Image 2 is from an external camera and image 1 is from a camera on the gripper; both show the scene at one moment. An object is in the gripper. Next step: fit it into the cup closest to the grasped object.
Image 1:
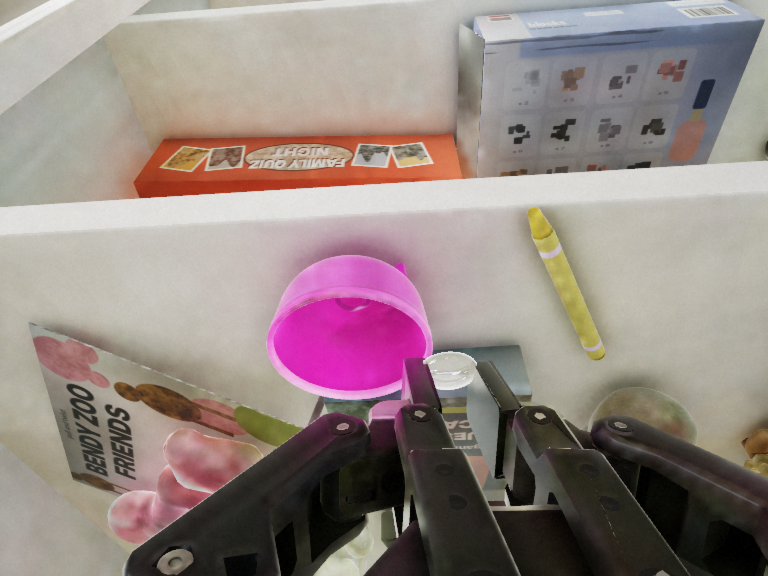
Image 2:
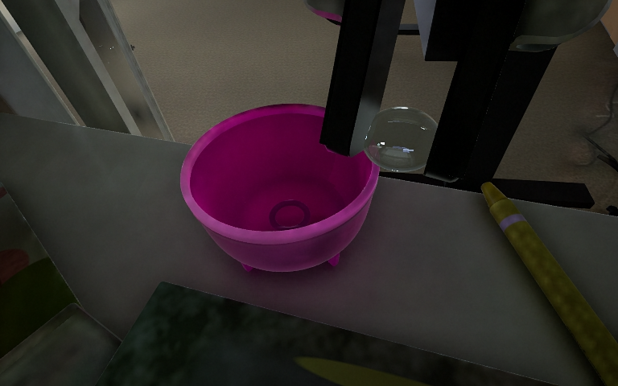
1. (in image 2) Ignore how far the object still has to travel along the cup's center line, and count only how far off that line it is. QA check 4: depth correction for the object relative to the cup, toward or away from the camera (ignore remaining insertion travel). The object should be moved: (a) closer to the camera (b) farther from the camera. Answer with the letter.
b
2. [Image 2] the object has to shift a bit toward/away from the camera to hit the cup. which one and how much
away, 6.7 mm
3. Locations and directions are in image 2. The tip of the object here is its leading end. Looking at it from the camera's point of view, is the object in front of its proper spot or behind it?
front
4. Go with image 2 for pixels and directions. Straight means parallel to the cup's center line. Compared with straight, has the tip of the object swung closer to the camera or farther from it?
farther
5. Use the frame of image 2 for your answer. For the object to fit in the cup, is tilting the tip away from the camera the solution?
No
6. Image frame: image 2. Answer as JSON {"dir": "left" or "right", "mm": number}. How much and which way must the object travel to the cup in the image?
{"dir": "left", "mm": 33.0}
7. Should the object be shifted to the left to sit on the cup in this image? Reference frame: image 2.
Yes
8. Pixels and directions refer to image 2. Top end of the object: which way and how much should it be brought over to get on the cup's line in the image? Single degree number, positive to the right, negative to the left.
3°
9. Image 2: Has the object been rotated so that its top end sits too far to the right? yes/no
no
